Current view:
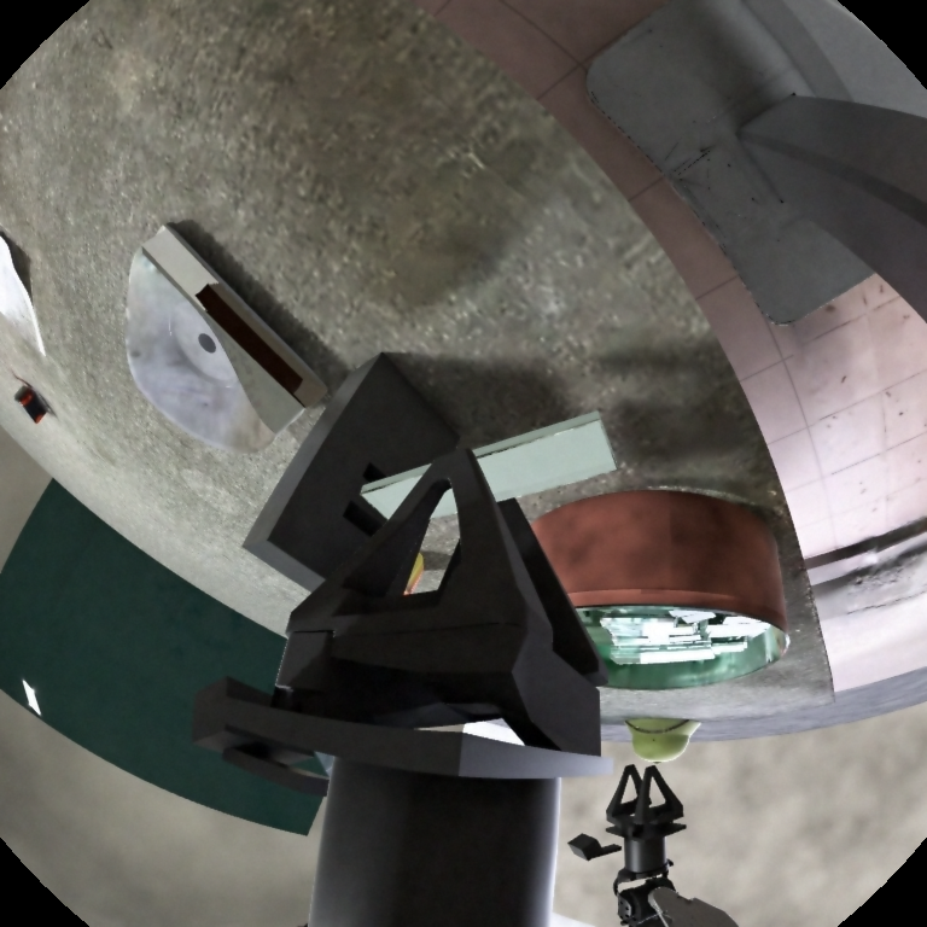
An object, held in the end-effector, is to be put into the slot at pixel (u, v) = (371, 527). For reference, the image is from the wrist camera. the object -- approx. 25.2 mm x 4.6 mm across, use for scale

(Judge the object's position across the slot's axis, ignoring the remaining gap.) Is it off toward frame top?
Yes
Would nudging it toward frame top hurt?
Yes
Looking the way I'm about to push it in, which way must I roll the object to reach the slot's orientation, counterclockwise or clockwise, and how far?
Clockwise, 2°.
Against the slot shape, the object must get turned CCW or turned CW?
CW
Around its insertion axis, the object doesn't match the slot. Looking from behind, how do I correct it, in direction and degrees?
Clockwise by 2°
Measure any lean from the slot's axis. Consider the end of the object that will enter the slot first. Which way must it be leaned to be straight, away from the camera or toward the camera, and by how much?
Away from the camera, 13°
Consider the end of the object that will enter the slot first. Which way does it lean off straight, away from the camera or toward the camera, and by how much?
Toward the camera, 13°
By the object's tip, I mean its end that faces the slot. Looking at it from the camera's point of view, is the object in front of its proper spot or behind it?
behind
